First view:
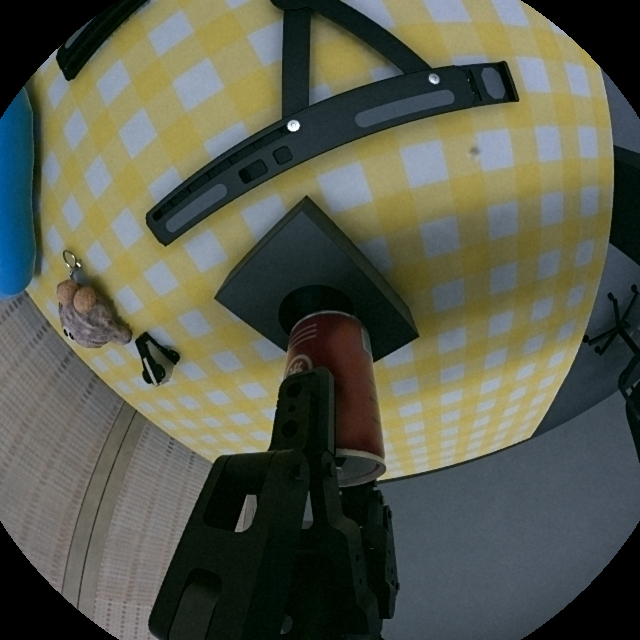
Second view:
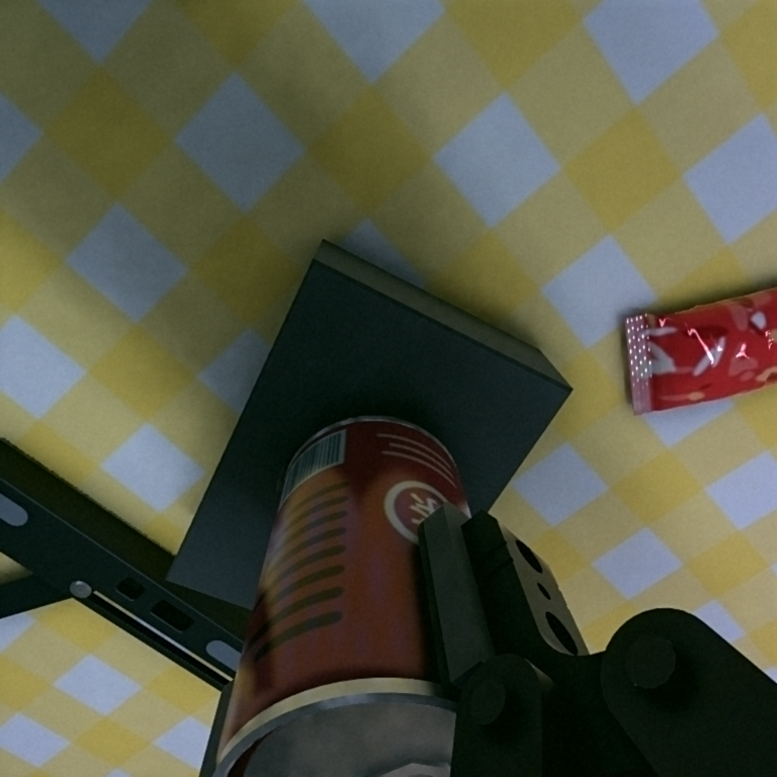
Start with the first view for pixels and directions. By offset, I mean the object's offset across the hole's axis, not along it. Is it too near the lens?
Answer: No
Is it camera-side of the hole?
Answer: No.
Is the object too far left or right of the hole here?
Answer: right
